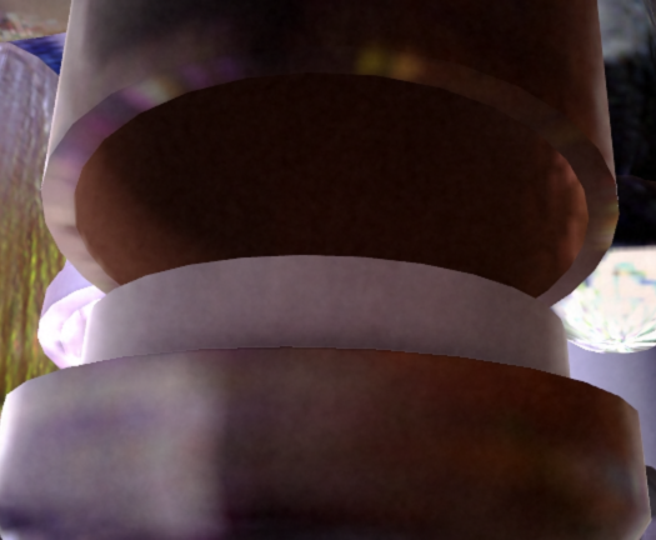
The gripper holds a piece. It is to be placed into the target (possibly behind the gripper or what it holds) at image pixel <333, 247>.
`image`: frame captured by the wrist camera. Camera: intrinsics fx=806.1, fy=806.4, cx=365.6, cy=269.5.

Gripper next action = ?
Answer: Swing the piece's back end 7° closer to the camera, pivoting on its leading end. Shift the piece 5.6 mm closer to the camera. Then slide it straight in.
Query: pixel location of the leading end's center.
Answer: [329, 347]
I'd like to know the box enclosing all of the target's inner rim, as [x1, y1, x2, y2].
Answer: [74, 73, 586, 348]
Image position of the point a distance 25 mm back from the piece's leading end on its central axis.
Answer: [323, 531]
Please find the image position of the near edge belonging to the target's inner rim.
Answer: [338, 70]
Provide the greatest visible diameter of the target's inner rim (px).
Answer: 513 px
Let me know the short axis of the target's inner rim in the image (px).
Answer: 276 px
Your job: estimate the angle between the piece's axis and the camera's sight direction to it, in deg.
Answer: 73°
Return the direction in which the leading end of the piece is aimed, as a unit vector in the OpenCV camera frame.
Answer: [0.01, -0.92, 0.38]
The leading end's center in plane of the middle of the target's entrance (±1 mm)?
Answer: no
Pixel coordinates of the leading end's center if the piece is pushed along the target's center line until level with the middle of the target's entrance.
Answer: [331, 266]
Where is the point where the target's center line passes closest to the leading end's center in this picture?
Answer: [331, 331]
